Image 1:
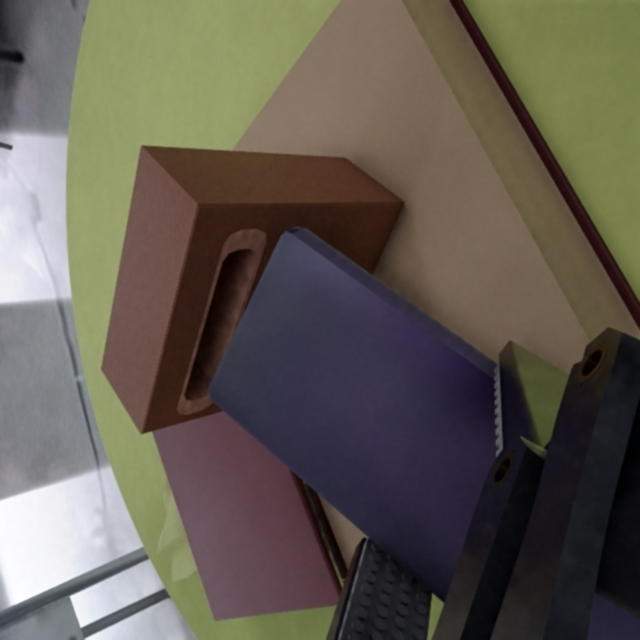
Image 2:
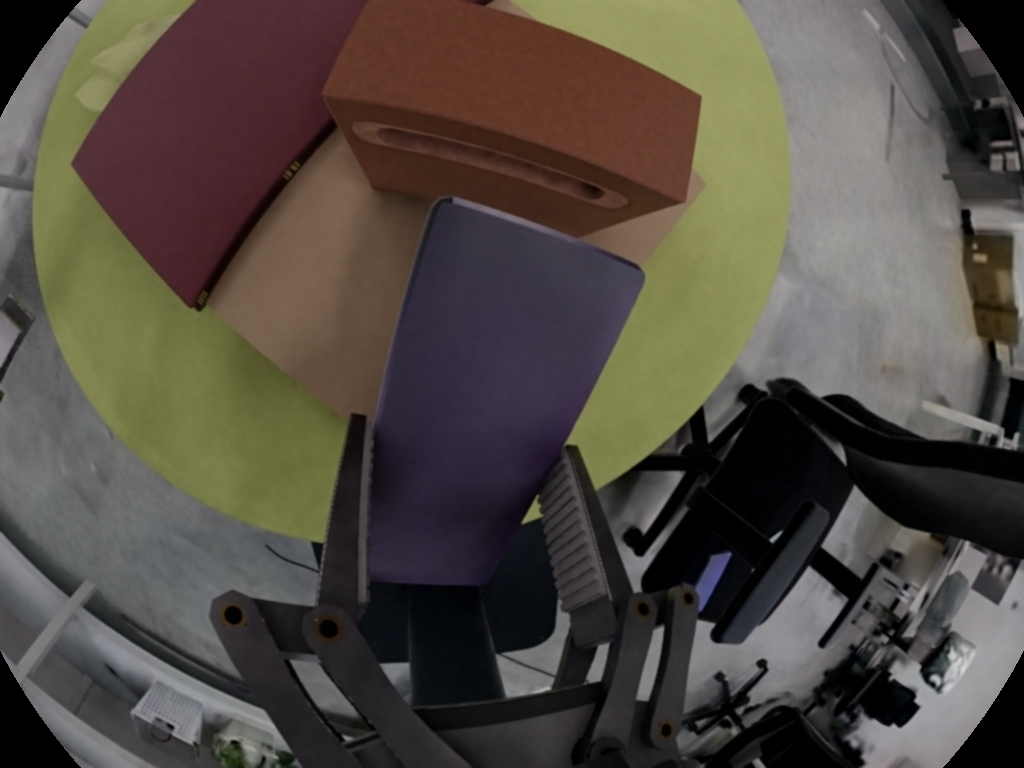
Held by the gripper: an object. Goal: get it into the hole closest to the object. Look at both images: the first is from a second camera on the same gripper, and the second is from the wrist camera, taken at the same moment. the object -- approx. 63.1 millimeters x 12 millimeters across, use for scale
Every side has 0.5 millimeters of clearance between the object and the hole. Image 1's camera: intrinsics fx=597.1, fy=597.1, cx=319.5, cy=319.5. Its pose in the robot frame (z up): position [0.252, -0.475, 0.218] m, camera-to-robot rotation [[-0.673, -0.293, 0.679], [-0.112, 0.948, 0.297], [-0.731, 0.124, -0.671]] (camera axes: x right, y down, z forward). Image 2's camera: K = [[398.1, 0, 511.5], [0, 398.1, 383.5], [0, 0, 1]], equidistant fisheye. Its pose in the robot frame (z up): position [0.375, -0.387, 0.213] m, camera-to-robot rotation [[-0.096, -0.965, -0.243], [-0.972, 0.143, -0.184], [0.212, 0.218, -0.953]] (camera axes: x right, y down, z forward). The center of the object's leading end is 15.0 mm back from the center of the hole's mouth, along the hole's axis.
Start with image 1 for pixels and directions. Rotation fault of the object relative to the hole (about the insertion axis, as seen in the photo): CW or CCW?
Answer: CW
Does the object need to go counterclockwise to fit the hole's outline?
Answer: Yes
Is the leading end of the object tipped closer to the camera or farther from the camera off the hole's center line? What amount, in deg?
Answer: closer, 14°
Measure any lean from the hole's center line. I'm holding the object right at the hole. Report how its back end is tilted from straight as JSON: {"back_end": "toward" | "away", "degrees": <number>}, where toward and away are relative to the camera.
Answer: {"back_end": "away", "degrees": 14}
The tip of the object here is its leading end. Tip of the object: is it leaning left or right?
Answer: Left.
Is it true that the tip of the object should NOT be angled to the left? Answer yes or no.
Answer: yes
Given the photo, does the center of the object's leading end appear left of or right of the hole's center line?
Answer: right
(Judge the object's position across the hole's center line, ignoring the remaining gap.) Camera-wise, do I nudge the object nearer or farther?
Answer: farther
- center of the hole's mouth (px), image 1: (218, 330)
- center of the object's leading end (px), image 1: (248, 312)
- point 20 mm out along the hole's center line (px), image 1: (250, 369)
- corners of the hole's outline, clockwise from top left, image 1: (225, 250), (260, 248), (213, 395), (181, 403)
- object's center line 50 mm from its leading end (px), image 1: (380, 416)
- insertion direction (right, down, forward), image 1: [-0.59, -0.60, 0.53]
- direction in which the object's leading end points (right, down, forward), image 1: [-0.76, -0.58, 0.29]
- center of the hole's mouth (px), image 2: (492, 161)
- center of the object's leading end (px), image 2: (553, 229)
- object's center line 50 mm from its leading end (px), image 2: (490, 389)
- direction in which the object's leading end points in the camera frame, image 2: [0.34, -0.84, -0.42]
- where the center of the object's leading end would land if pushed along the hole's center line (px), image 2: (566, 178)
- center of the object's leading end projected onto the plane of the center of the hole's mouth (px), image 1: (222, 283)
